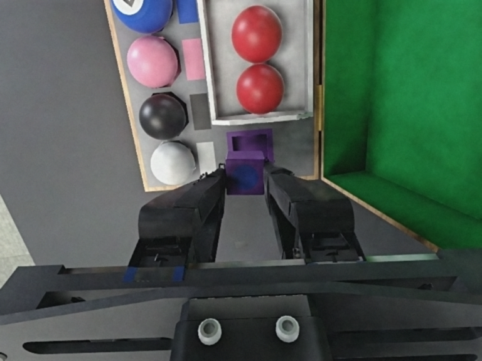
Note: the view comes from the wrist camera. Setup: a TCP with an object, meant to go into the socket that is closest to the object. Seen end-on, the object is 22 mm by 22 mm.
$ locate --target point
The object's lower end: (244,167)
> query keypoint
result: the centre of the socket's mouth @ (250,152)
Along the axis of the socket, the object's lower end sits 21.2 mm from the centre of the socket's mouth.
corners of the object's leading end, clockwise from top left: (227,150), (262,150), (261,183), (228,183)
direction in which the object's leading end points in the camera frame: [0.01, -0.31, 0.95]
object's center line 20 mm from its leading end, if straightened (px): (244,177)
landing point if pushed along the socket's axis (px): (245,158)
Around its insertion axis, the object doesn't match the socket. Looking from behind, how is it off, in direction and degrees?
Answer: Clockwise by 3°
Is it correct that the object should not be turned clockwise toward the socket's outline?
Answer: Yes
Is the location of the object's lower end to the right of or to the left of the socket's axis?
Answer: left
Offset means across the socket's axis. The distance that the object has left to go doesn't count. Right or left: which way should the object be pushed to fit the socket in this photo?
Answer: It should be pushed to the right.
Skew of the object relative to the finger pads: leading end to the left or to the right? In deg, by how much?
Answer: 0 degrees
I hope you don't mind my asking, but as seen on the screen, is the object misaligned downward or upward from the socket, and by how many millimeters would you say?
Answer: Downward, 4.6 mm
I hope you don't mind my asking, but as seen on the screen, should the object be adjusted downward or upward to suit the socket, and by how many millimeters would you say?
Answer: Upward, 4.6 mm
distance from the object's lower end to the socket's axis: 6.0 mm
